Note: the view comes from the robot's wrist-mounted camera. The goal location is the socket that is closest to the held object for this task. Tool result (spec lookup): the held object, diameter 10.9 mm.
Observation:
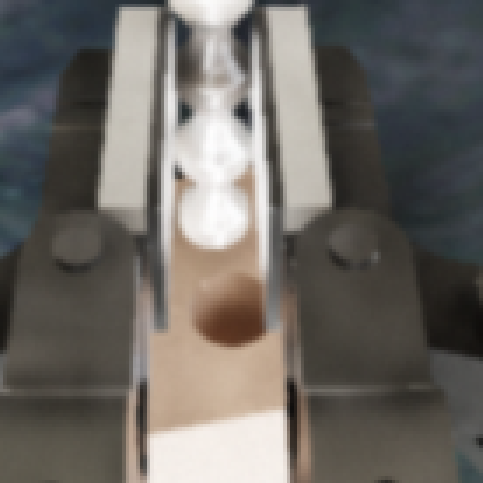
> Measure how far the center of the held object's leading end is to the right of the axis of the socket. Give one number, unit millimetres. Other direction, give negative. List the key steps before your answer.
Leading end at (214, 220), socket at (232, 308)
Gap along the axis ≈ 5.1 mm
Pushed straight in, it lands at (214, 238)
Its miss has a component of 19.9 px to the left
Scale that way ≈ 6.3 px/mm
Offset = 19.9 / 6.3 = 3.2 mm
So: -3.2

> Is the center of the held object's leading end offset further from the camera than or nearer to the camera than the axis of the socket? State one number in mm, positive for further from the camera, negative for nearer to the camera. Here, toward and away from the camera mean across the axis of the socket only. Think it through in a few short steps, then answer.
Leading end at (214, 220), socket at (232, 308)
Gap along the axis ≈ 5.1 mm
Pushed straight in, it lands at (214, 238)
Its miss has a component of 69.5 px further from the camera
Scale that way ≈ 5.24 px/mm
Offset = 69.5 / 5.24 = 13.3 mm
So: 13.3

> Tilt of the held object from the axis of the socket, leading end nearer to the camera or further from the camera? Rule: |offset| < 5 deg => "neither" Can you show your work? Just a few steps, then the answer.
Leading end at (214, 220)
30 mm back along its center line: (212, 94)
If it were straight, that would be at (216, 95)
The difference has a component of 0.6 px further from the camera
At about 5.35 px/mm, that's 0.6 / 5.35 = 0.1 mm
Its tail end leans asin(0.1 / 30) = 0° that way
So: neither

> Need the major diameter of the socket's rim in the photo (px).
88

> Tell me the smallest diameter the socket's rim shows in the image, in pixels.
74

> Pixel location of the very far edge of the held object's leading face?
(215, 193)

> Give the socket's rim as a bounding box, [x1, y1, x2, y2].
[188, 272, 276, 346]

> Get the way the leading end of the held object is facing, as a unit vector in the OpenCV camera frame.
[0.01, 0.73, 0.69]

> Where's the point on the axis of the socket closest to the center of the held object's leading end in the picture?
(233, 291)
